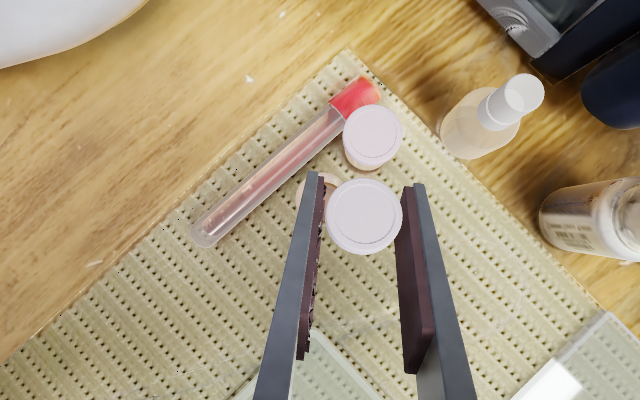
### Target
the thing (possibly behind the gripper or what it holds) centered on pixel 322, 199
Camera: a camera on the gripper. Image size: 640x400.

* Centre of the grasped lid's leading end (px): (362, 217)
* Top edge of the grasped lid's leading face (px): (360, 182)
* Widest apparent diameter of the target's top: 55 px
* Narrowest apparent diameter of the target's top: 53 px
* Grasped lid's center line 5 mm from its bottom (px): (364, 213)
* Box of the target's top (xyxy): [295, 172, 349, 226]
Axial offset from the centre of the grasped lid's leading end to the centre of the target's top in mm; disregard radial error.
Unclear from nearly end-on: roughly 26 to 44 mm. A look from the side would help.
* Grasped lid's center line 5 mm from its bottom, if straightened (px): (363, 217)
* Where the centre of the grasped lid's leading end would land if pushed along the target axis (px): (357, 219)
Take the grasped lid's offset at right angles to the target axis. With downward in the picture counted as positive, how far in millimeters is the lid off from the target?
+8 mm
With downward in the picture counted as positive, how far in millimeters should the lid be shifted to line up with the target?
-8 mm
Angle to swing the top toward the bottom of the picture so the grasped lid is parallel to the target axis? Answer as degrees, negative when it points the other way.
+13
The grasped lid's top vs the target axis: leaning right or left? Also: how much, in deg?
4° right
